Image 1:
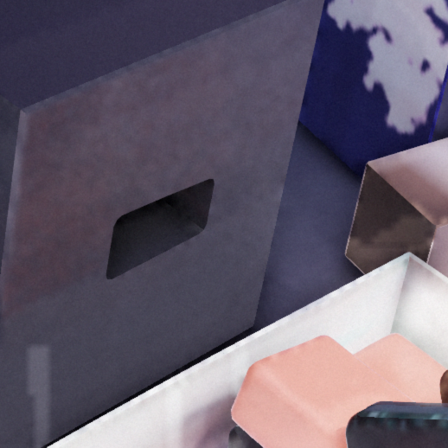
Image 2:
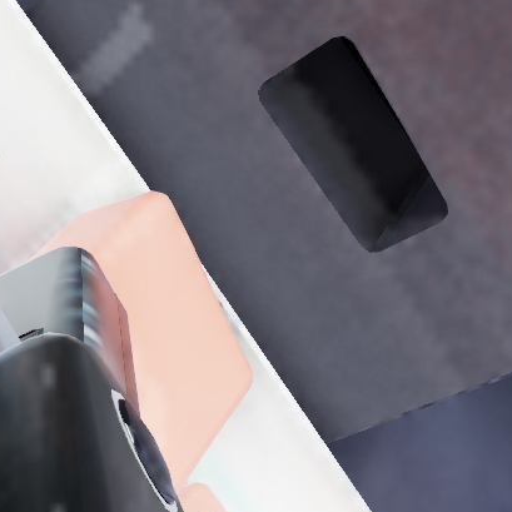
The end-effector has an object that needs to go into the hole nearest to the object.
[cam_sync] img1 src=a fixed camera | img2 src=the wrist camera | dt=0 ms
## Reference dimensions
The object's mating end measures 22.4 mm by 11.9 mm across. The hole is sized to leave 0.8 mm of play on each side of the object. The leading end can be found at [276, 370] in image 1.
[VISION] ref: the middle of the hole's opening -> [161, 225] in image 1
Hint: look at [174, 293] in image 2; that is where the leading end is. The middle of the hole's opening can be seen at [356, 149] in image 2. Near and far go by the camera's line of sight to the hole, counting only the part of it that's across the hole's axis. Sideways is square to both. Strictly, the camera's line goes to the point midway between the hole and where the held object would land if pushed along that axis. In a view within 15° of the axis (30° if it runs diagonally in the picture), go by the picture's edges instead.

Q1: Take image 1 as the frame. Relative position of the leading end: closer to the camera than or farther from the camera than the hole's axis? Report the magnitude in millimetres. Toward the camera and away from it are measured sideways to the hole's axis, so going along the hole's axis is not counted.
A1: Farther, 4.4 mm
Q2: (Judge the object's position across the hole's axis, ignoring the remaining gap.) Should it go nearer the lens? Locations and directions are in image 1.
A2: Yes
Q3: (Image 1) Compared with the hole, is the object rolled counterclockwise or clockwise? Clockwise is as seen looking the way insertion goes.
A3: Clockwise
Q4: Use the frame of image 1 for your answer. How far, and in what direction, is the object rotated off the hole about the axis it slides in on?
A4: 11 degrees clockwise
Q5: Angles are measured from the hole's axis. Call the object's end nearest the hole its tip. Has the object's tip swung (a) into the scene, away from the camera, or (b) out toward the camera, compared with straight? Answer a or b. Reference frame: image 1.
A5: b
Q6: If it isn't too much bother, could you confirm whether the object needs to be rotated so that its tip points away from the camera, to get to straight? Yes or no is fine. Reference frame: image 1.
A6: Yes
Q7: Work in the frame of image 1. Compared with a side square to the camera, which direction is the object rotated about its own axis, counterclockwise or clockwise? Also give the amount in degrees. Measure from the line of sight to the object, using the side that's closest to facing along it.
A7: Counterclockwise, 36°
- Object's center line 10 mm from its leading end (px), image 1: [322, 406]
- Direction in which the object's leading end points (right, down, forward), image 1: [-0.74, -0.52, 0.42]
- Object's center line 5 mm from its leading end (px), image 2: [150, 321]
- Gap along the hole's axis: 30.9 mm
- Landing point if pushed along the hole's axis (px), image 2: [287, 165]
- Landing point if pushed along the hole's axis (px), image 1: [144, 270]
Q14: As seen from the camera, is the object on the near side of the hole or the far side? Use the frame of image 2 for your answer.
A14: far
